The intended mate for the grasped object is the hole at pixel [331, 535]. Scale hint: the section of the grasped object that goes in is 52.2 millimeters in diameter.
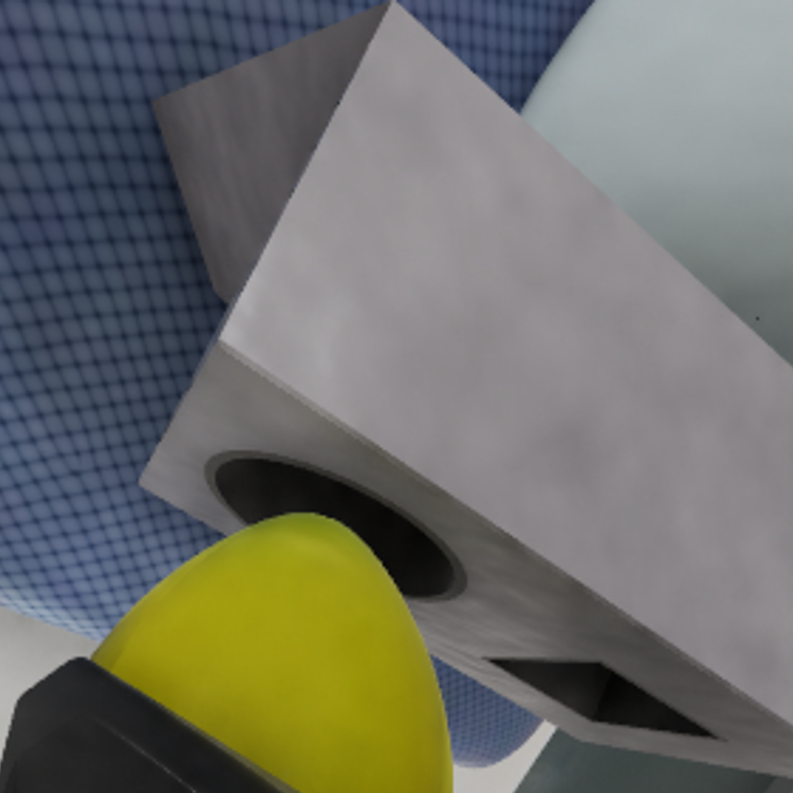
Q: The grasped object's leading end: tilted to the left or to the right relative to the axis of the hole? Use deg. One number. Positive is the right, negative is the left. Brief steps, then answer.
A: Leading end at [320, 524]
30 mm back along its center line: [268, 706]
If it were straight, that would be at [235, 698]
The difference has a component of 32.6 px to the right
At about 6.79 px/mm, that's 32.6 / 6.79 = 4.8 mm
Its tail end leans asin(4.8 / 30) = 9° that way, so its leading end points to the left
=> -9
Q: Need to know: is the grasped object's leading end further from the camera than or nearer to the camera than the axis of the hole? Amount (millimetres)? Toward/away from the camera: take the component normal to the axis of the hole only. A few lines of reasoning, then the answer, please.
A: Leading end at [320, 524], hole at [331, 535]
Gap along the axis ≈ 10.3 mm
Pushed straight in, it lands at [348, 466]
Its miss has a component of 67.5 px nearer to the camera
Scale that way ≈ 2.04 px/mm
Offset = 67.5 / 2.04 = 33.1 mm
=> 33.1 mm nearer
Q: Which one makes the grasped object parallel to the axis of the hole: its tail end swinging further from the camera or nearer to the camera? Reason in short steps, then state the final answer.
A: If it were straight, the grasped object would be seen about 71° from end-on
It's seen about 62° from end-on
Its tail end leans 71 - 62 = 9° nearer to the camera, so its leading end points further from the camera
=> further
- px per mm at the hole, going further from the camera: 1.6
